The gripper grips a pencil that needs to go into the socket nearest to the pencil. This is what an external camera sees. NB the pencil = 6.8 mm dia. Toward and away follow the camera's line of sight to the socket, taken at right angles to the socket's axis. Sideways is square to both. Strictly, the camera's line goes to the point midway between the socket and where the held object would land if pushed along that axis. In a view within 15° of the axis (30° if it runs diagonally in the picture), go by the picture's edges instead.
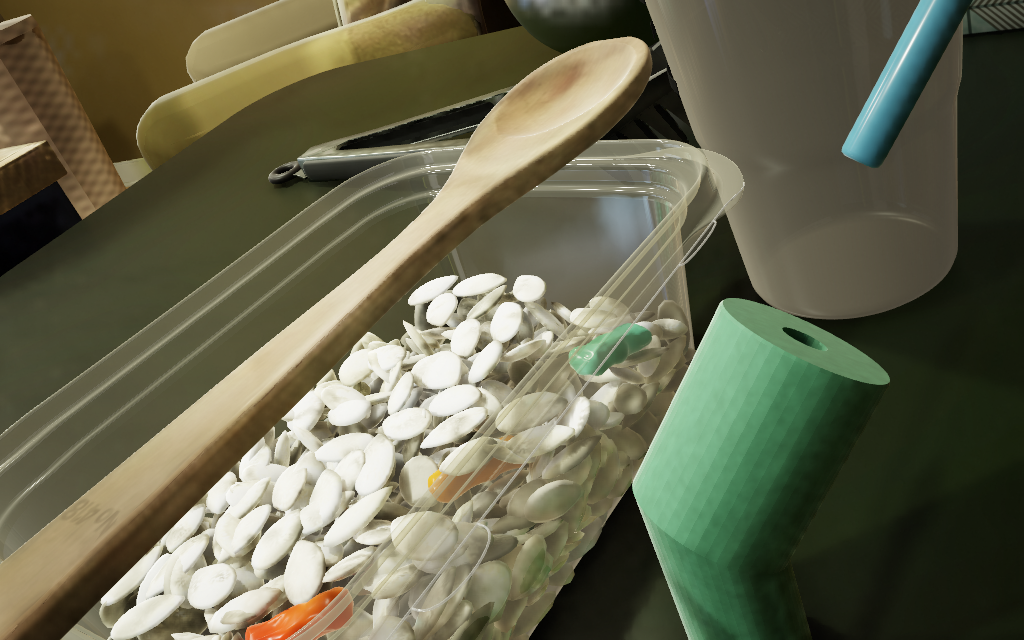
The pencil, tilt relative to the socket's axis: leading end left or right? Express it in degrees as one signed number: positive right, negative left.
-1.3
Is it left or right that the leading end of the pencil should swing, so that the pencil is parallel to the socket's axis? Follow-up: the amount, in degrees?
1.3 degrees right
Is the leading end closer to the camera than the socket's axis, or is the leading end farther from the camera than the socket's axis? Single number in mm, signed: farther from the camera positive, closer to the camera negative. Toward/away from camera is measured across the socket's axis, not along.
-2.8
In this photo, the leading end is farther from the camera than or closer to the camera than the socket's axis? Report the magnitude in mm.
2.8 mm closer
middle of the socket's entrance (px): [804, 338]
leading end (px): [858, 162]
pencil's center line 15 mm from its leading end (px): [906, 73]
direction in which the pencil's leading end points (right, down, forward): [-0.38, 0.87, 0.33]
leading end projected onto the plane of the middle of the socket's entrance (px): [773, 327]
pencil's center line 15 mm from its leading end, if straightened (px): [904, 72]
